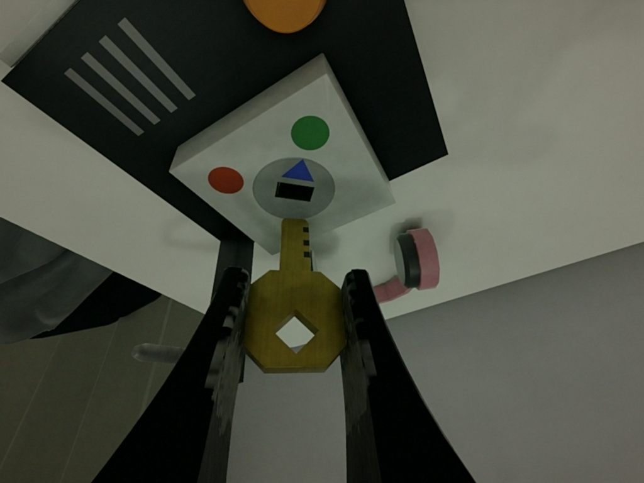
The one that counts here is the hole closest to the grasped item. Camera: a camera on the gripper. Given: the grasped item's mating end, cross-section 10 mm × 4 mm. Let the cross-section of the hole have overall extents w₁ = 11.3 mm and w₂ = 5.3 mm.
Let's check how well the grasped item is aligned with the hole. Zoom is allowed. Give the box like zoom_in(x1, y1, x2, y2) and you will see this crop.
zoom_in(180, 120, 370, 310)
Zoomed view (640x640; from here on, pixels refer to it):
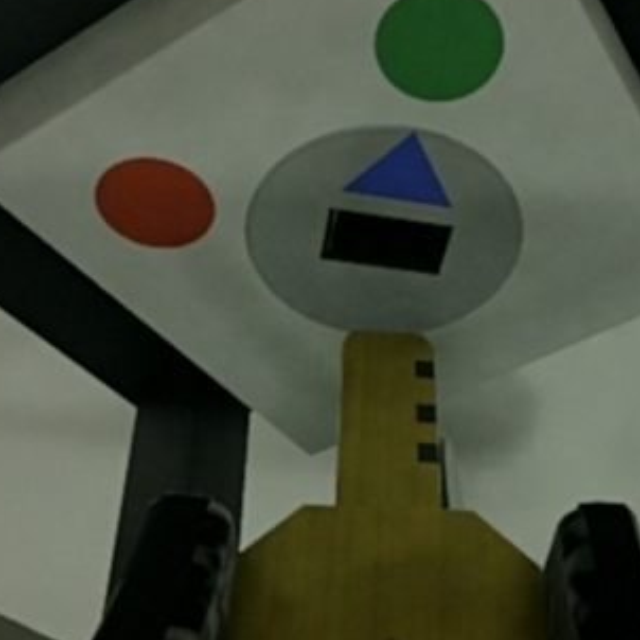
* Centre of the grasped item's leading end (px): [386, 336]
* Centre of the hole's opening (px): [386, 242]
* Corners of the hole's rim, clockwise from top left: [334, 213], [446, 229], [434, 270], [326, 255]
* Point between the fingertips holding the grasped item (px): [391, 582]
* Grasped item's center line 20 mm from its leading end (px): [387, 485]
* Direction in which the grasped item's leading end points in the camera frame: [-0.06, -0.77, 0.63]
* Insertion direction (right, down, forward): [-0.08, -0.77, 0.63]
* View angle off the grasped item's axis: 47°
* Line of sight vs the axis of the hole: 42°
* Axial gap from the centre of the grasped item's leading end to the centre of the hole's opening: 6.5 mm
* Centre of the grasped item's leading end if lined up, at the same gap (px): [387, 284]
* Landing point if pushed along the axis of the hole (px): [385, 295]
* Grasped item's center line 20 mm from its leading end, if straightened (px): [390, 485]
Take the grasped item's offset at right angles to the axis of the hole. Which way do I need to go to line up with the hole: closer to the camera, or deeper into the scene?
Closer to the camera.
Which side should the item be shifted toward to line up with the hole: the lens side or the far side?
the lens side
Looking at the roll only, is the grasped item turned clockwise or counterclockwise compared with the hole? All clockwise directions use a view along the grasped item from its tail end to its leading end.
Counterclockwise
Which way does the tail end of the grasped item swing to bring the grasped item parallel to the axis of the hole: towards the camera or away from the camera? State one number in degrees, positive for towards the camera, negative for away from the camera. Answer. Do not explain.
0
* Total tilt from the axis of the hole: 1°
